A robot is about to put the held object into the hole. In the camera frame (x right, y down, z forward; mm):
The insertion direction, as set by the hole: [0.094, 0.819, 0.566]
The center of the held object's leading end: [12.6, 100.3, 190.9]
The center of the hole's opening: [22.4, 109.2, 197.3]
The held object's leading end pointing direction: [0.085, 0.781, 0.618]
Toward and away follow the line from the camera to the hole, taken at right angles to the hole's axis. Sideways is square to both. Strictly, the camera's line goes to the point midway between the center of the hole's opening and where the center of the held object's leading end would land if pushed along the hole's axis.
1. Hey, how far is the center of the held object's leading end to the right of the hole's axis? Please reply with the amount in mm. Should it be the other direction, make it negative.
-8.8
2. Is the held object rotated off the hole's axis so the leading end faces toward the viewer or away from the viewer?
away
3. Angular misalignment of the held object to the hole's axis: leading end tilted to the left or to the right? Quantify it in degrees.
0°
